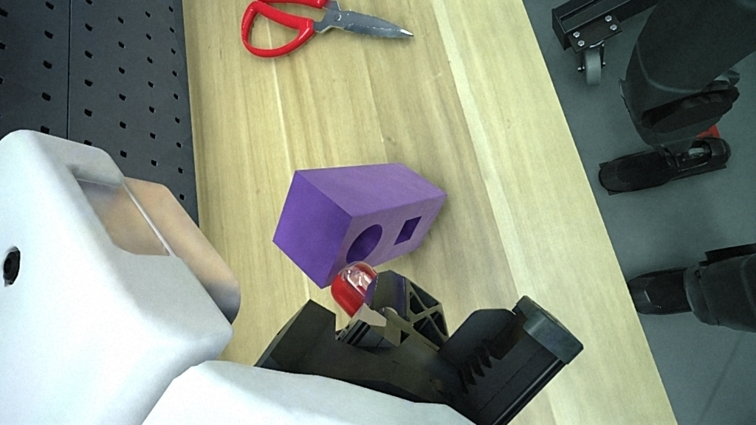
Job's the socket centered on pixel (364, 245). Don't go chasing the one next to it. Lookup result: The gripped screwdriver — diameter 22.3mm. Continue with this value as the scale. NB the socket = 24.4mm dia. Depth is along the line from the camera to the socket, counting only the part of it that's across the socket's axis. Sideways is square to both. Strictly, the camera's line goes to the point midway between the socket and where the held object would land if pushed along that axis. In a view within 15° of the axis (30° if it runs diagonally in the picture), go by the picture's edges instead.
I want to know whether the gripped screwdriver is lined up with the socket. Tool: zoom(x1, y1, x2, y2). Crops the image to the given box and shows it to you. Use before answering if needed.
zoom(250, 180, 420, 350)
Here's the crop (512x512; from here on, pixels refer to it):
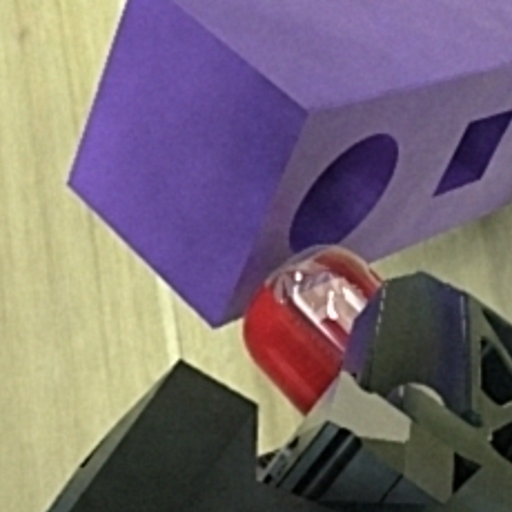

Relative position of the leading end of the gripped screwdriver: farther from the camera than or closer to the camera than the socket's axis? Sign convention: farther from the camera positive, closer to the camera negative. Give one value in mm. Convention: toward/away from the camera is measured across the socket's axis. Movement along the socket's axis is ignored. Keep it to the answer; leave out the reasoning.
-5

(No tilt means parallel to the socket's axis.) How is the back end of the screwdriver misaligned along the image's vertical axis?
Tilted down

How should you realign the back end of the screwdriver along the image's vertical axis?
Tilt it up

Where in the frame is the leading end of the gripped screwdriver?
(284, 285)

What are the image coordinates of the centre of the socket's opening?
(345, 196)

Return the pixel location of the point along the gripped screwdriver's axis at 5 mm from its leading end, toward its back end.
(305, 307)

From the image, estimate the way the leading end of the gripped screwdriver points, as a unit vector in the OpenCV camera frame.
[-0.68, -0.60, 0.43]

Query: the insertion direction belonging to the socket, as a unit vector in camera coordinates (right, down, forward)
[-0.71, -0.55, 0.43]

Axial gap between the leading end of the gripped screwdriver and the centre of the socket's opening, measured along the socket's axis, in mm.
4 mm

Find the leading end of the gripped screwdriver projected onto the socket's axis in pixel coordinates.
(364, 212)

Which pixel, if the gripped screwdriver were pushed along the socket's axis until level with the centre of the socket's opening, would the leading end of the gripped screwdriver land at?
(265, 267)
